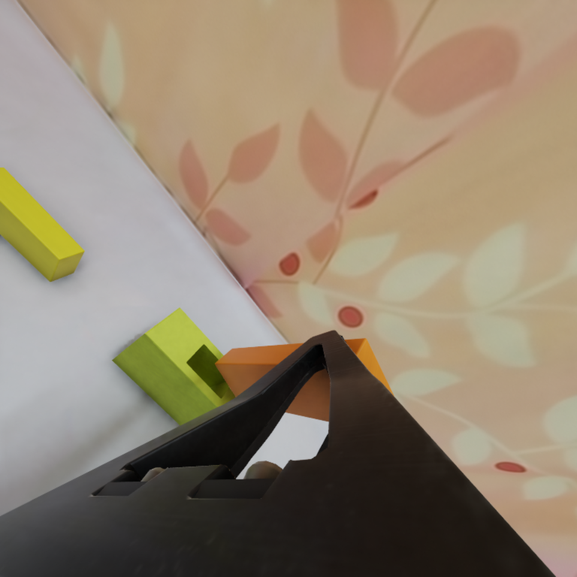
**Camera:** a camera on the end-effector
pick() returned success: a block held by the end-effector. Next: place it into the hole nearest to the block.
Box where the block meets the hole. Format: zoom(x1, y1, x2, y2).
zoom(150, 270, 370, 490)
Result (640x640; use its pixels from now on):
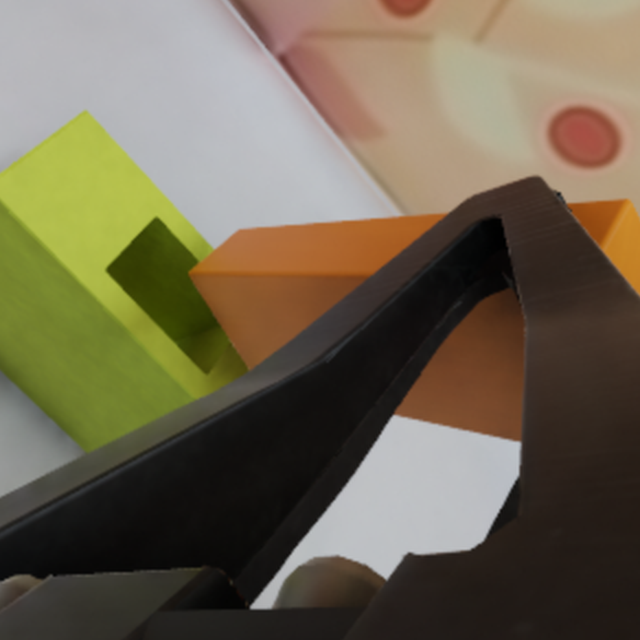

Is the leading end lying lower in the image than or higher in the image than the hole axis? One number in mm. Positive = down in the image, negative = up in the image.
7.5

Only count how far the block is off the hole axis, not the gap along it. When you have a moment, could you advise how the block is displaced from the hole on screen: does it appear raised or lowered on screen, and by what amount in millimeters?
Lowered, 7.5 mm

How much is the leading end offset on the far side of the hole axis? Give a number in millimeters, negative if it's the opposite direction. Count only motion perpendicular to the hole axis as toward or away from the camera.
5.5

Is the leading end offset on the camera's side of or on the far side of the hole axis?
Far side

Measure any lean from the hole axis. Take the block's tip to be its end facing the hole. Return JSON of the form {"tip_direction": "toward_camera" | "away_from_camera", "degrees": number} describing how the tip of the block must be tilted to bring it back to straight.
{"tip_direction": "toward_camera", "degrees": 9}

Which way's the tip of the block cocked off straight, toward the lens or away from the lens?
Away

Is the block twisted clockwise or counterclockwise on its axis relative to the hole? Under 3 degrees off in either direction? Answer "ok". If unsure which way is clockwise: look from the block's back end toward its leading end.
Clockwise

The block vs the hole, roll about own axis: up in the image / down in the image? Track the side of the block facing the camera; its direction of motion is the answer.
Up

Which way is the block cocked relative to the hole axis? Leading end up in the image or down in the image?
Up

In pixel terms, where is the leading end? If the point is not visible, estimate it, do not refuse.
(249, 306)

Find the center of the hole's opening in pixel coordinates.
(181, 293)

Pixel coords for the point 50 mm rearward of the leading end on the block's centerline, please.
(422, 318)

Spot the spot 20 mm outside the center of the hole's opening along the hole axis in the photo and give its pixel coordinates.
(237, 269)

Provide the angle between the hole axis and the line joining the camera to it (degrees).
34 degrees

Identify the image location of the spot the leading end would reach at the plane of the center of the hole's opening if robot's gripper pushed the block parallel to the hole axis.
(213, 320)

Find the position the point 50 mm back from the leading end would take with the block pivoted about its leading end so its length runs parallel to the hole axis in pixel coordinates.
(432, 236)
